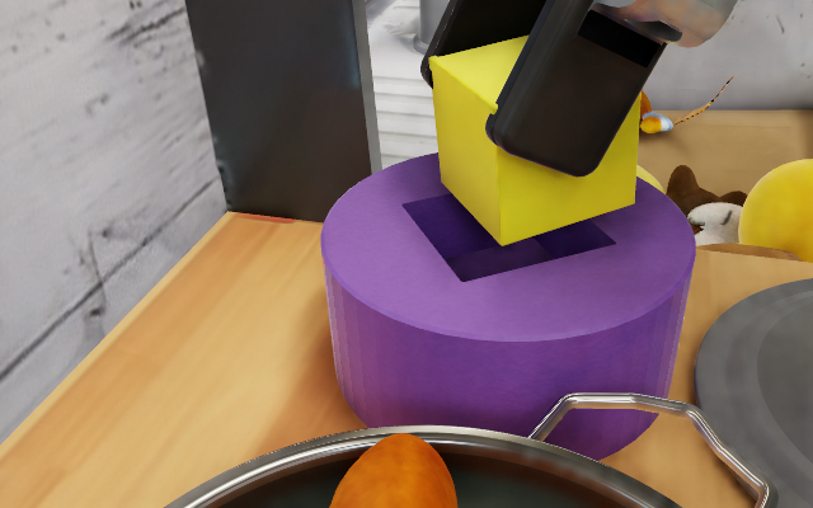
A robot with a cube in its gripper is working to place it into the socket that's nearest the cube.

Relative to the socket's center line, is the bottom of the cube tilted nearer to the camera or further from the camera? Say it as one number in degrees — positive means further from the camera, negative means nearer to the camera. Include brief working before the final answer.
Bottom at (533, 192)
10 mm back along its center line: (532, 149)
If it were straight, that would be at (535, 148)
The difference has a component of 1.0 px nearer to the camera
At about 2.14 px/mm, that's 1.0 / 2.14 = 0.5 mm
Its top leans asin(0.5 / 10) = 3° that way, so its bottom points further from the camera
=> 3
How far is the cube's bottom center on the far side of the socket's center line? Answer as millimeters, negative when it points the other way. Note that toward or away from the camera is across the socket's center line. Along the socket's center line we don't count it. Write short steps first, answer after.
Bottom at (533, 192), socket at (503, 222)
Gap along the axis ≈ 6.0 mm
Pushed straight in, it lands at (532, 217)
Its miss has a component of 6.7 px further from the camera
Scale that way ≈ 2.39 px/mm
Offset = 6.7 / 2.39 = 2.8 mm
=> 2.8
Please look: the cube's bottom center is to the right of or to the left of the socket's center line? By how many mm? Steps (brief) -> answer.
Bottom at (533, 192), socket at (503, 222)
Gap along the axis ≈ 6.0 mm
Pushed straight in, it lands at (532, 217)
Its miss has a component of 28.3 px to the right
Scale that way ≈ 4.79 px/mm
Offset = 28.3 / 4.79 = 5.9 mm
=> 5.9 mm right
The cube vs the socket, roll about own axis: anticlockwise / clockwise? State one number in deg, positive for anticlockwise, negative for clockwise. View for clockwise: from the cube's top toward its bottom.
1
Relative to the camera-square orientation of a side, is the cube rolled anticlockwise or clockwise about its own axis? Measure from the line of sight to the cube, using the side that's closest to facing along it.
Anticlockwise
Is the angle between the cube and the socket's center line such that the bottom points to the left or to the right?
Right
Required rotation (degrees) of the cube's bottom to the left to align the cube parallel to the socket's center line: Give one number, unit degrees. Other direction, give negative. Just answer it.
4
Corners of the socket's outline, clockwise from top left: (400, 204), (537, 174), (617, 243), (461, 282)
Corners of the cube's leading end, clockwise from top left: (440, 182), (560, 146), (635, 203), (501, 247)
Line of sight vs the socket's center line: 59°
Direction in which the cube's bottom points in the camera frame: [0.12, 0.81, 0.57]
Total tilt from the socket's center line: 5°
